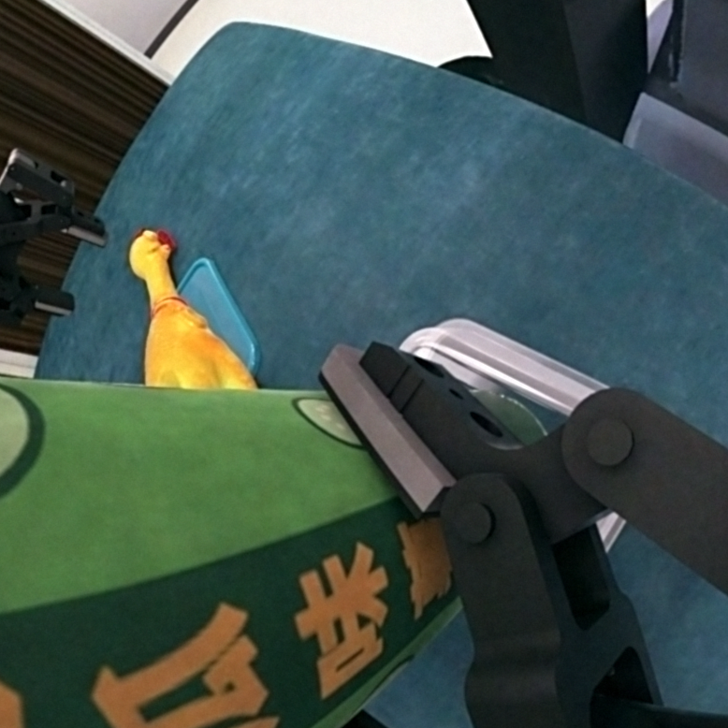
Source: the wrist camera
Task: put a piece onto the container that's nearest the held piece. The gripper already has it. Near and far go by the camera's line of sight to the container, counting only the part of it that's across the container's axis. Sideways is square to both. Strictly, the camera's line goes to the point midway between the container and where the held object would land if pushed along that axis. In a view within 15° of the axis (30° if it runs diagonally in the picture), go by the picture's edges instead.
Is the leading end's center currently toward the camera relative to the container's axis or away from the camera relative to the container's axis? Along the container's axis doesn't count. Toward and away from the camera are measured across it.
Toward

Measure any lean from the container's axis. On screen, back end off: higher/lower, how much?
Lower, 2.3°

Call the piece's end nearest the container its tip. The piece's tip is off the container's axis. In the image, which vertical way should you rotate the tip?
Down

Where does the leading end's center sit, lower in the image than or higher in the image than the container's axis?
Lower

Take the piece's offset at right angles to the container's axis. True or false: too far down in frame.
True

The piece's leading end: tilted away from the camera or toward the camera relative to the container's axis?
Toward
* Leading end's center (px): (478, 469)
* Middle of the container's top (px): (473, 467)
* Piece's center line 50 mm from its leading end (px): (421, 495)
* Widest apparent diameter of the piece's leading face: 156 px
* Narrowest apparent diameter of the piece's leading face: 146 px
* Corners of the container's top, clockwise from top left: (411, 325), (641, 440), (540, 611), (338, 480)
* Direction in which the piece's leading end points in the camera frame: [0.37, 0.10, 0.93]
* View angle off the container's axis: 19.3 degrees
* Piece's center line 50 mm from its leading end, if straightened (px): (428, 486)
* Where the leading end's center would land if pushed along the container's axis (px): (482, 468)
